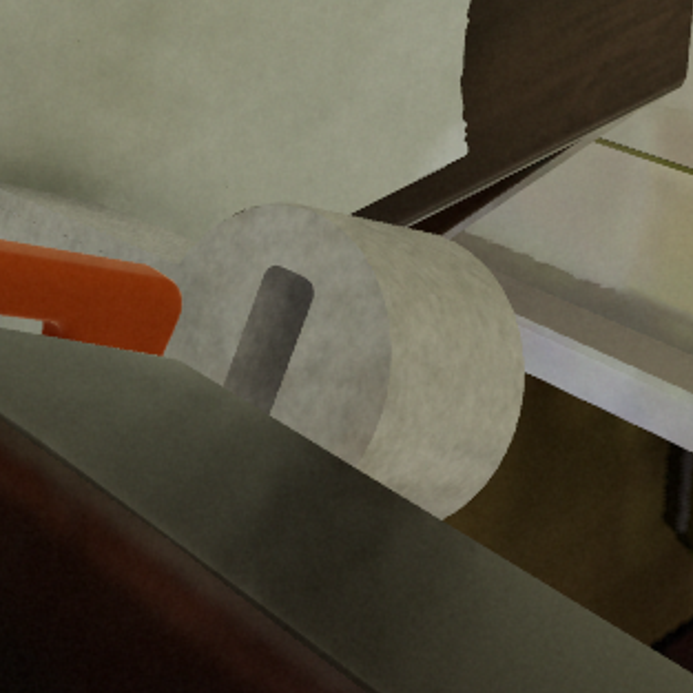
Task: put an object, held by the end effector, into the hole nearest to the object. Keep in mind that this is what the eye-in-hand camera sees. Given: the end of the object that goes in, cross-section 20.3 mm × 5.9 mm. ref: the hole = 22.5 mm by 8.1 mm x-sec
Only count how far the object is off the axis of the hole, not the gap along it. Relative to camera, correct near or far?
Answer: Far
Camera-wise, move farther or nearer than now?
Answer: Farther
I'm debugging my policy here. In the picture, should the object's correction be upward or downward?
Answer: Upward
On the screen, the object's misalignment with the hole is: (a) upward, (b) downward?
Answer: (b) downward
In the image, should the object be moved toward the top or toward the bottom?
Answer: Top
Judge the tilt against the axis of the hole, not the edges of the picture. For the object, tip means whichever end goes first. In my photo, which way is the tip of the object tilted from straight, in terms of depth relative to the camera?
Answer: Away from the camera
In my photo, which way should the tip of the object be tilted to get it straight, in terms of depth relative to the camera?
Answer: Toward the camera
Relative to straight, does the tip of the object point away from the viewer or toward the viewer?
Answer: away
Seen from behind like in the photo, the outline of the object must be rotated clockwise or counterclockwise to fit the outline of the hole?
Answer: counterclockwise
